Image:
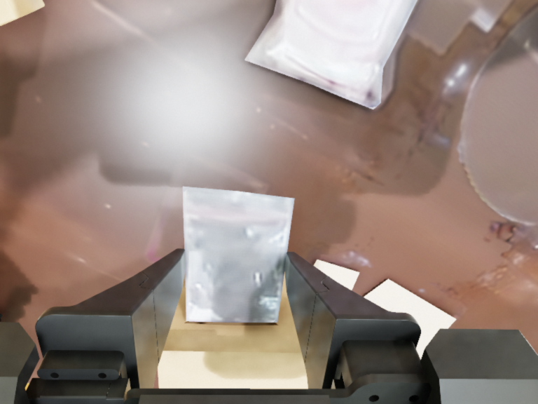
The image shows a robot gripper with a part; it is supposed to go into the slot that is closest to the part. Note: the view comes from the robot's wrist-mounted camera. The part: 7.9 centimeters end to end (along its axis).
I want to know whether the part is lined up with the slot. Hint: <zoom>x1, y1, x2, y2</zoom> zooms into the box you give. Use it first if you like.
<zoom>120, 140, 350, 370</zoom>
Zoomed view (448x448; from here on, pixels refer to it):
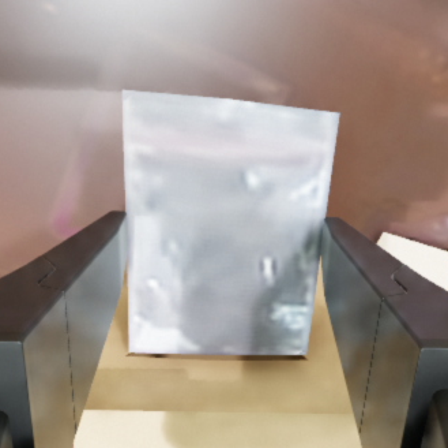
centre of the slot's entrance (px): [217, 355]
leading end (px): [218, 353]
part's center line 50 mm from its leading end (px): [222, 200]
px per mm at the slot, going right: 3.6
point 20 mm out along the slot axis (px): [220, 299]
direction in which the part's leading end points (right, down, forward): [-0.06, 0.87, 0.49]
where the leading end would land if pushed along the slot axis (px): [218, 363]
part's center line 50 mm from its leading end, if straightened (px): [226, 200]

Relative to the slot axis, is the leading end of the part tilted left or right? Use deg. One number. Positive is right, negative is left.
+1.1

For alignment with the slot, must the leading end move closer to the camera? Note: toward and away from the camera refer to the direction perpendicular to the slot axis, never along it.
no

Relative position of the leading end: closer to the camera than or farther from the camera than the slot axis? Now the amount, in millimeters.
closer, 3 mm
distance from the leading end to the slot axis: 3 mm
